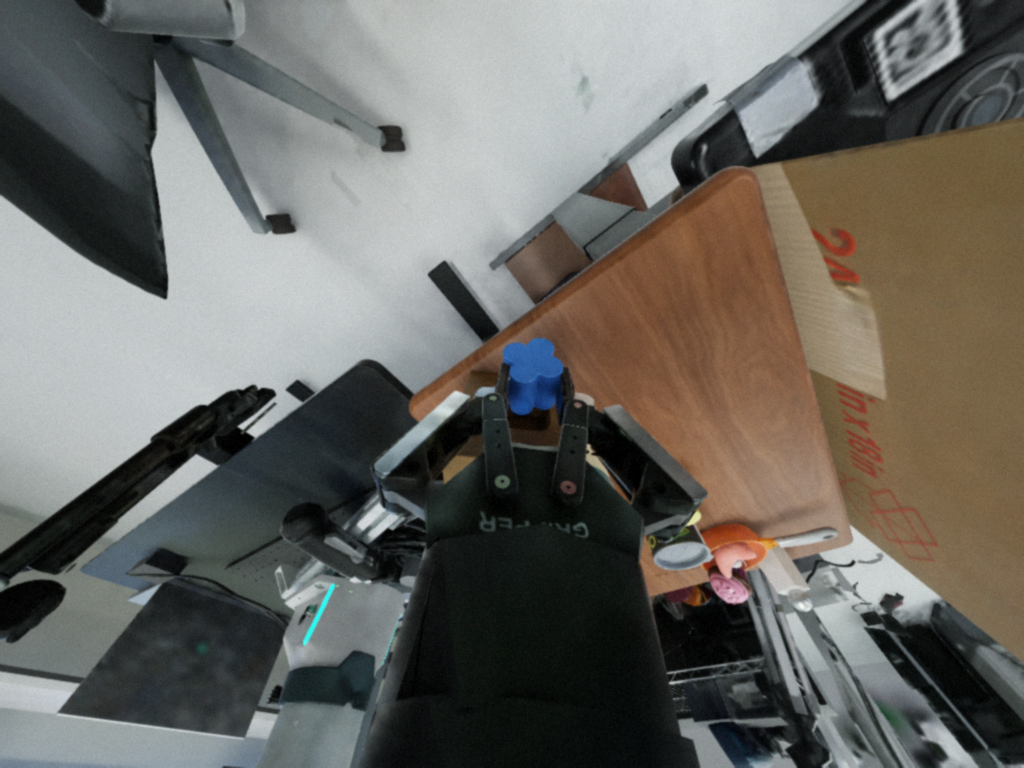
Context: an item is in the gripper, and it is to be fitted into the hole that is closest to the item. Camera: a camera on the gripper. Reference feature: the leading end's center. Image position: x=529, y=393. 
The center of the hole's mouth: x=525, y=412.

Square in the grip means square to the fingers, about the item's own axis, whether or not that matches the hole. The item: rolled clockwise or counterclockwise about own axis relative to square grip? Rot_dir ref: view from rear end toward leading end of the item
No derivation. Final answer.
Counterclockwise
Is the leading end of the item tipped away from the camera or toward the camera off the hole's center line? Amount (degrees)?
Away, 19 degrees
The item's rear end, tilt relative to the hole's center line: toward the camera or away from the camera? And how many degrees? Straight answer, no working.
Toward, 19 degrees
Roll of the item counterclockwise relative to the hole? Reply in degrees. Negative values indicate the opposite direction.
20
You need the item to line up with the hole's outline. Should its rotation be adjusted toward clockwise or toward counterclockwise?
It should be adjusted toward clockwise.
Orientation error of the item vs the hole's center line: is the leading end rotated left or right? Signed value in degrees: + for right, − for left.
0
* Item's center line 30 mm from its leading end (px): x=531, y=368
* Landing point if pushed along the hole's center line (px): x=527, y=412
